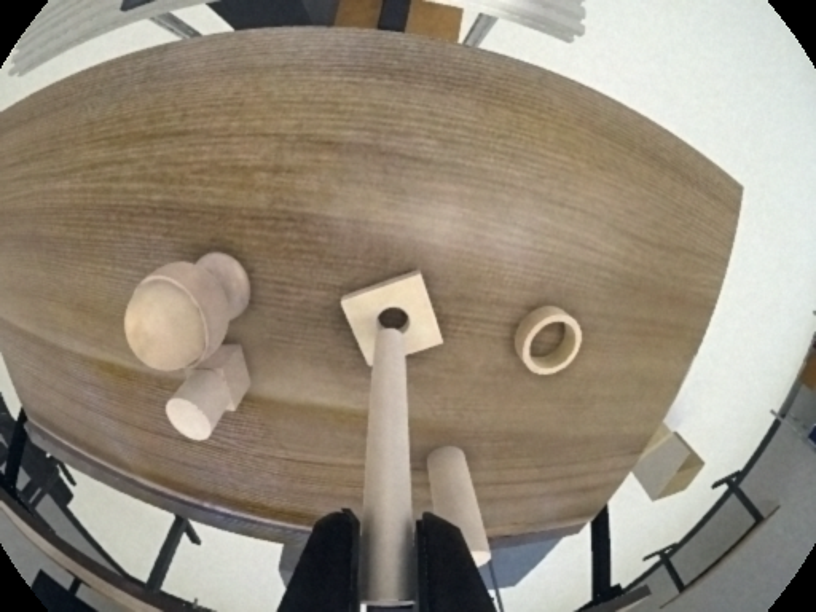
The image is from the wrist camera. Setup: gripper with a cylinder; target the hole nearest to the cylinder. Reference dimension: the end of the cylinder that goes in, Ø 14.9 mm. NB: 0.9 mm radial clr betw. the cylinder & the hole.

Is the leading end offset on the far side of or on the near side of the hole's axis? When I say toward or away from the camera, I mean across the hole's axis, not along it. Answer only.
Far side
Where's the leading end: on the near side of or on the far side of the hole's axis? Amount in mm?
Far side, 2.0 mm
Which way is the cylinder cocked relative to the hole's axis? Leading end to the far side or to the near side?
Near side
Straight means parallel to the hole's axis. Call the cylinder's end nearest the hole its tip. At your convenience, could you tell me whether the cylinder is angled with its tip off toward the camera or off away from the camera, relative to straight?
Toward
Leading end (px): (389, 340)
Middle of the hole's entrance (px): (393, 322)
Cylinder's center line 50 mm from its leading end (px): (389, 418)
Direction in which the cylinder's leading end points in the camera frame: [-0.05, -0.51, 0.86]
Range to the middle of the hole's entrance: 17.7 cm
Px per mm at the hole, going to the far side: 1.7
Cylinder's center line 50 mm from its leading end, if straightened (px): (390, 402)
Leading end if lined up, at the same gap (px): (393, 336)
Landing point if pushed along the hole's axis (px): (389, 325)
